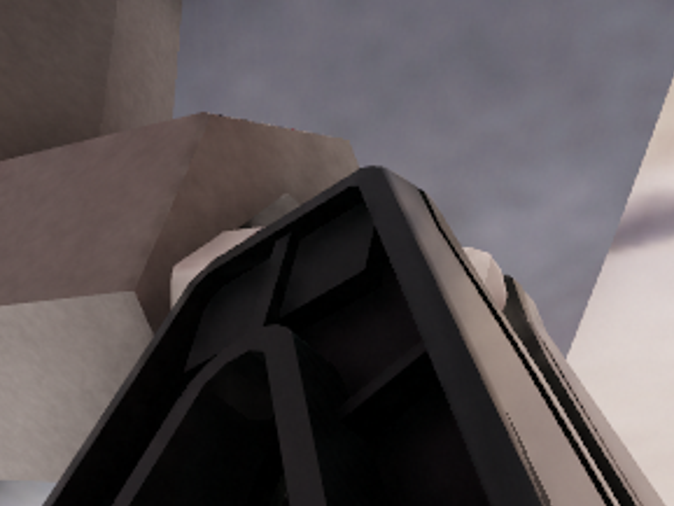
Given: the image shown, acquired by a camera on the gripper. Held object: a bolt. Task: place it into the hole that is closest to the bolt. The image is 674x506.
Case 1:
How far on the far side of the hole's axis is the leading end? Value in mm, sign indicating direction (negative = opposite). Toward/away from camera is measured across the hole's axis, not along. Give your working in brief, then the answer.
Leading end at (217, 314), hole at (288, 301)
Gap along the axis ≈ 0.3 mm
Pushed straight in, it lands at (214, 314)
Its miss has a component of 75.0 px to the near side
Scale that way ≈ 11.33 px/mm
Offset = 75.0 / 11.33 = 6.6 mm
Answer: -6.6
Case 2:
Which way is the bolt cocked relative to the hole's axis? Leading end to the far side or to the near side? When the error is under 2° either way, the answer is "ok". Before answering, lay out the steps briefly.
Leading end at (217, 314)
10 mm back along its center line: (344, 306)
If it were straight, that would be at (345, 301)
The difference has a component of 1.6 px to the near side
At about 11.81 px/mm, that's 1.6 / 11.81 = 0.1 mm
Its tail end leans asin(0.1 / 10) = 1° that way, so its leading end points to the far side
Answer: ok
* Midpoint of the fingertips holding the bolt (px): (367, 300)
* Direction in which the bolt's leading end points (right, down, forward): [-0.70, 0.10, 0.71]
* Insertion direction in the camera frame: [-0.71, 0.12, 0.70]
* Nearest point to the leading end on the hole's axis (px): (291, 301)
